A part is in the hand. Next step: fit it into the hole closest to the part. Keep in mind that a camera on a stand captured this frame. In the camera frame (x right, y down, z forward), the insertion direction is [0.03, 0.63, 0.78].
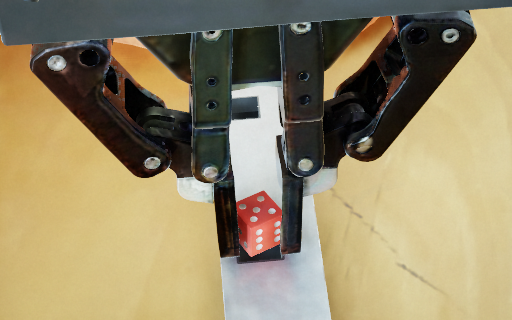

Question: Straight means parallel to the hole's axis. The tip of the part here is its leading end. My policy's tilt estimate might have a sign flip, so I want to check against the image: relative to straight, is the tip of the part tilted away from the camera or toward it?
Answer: The tip is tilted toward the camera.
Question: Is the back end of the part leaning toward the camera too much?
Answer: No
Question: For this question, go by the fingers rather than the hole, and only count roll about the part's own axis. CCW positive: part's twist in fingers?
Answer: +26°
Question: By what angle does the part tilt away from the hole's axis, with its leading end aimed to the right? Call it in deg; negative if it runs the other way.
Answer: -1
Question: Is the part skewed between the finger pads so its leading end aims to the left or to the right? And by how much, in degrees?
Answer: 1° left
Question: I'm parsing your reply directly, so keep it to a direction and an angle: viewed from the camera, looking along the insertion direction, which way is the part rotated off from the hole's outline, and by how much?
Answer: counterclockwise 27°
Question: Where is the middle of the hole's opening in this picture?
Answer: (258, 242)
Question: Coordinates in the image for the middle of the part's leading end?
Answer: (257, 237)
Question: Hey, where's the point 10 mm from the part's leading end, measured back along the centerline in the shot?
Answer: (257, 217)
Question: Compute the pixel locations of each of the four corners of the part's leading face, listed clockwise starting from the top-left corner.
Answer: (230, 232), (264, 217), (285, 242), (250, 257)
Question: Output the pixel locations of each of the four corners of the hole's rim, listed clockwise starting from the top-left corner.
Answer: (235, 226), (278, 223), (282, 258), (239, 262)
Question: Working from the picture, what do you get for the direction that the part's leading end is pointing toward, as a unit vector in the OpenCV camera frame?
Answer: [0.01, 0.74, 0.67]
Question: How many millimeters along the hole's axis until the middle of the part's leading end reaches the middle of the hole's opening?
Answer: 3.1 mm
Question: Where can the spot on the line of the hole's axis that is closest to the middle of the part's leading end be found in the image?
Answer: (258, 237)
